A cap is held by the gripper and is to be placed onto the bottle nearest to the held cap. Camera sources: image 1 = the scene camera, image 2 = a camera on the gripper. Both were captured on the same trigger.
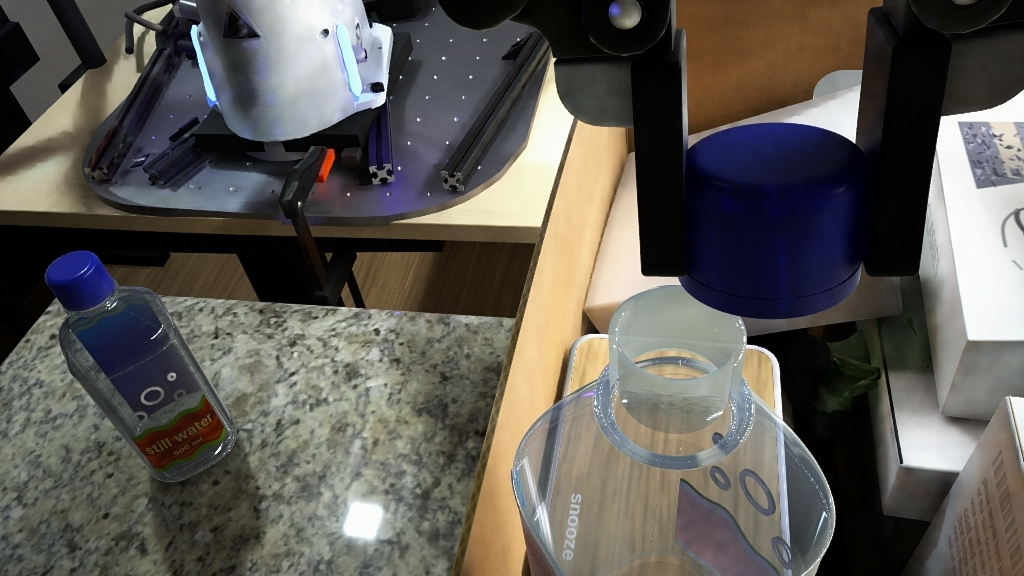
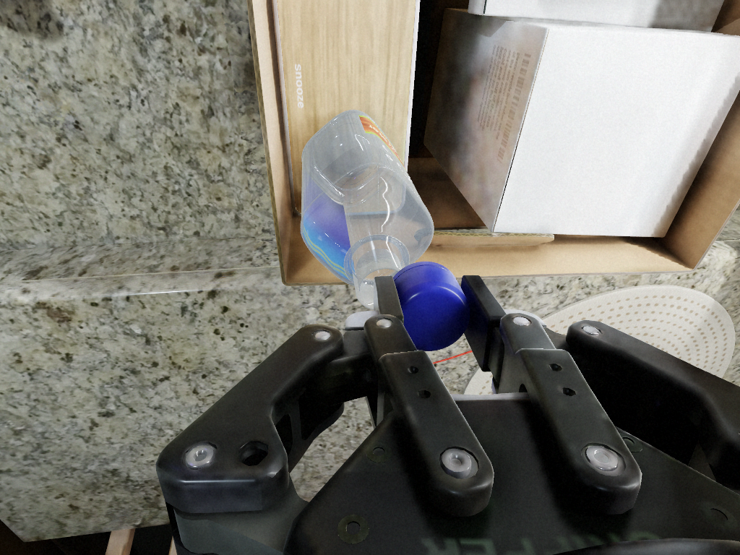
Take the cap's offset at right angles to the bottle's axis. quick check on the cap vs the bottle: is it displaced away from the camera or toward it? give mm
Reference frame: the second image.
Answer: toward the camera, 0.7 mm
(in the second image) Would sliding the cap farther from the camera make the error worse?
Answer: No
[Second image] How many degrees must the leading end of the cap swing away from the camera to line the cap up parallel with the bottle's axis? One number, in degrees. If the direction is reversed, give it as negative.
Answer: -12
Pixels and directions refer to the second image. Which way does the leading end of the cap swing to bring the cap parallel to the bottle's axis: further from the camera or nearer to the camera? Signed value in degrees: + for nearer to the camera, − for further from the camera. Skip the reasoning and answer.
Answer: +12
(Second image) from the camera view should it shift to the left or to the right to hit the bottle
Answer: to the left
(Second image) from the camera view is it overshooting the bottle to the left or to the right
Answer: to the right
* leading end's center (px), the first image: (765, 269)
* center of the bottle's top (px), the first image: (676, 332)
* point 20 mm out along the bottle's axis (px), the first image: (682, 253)
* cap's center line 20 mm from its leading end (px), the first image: (769, 164)
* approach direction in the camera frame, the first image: [0.10, 0.70, 0.70]
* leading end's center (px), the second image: (422, 294)
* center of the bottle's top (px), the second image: (383, 289)
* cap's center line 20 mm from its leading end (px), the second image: (431, 318)
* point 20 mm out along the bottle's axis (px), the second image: (391, 318)
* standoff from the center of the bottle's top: 12.5 mm
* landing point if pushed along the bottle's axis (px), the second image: (416, 277)
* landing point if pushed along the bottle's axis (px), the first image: (756, 317)
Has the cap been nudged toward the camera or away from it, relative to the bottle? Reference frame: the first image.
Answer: Away from it
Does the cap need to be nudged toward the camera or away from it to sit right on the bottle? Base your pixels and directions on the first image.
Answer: Toward it
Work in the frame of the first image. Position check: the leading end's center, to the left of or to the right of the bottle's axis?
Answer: right
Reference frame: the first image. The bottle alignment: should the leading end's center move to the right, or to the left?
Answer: left
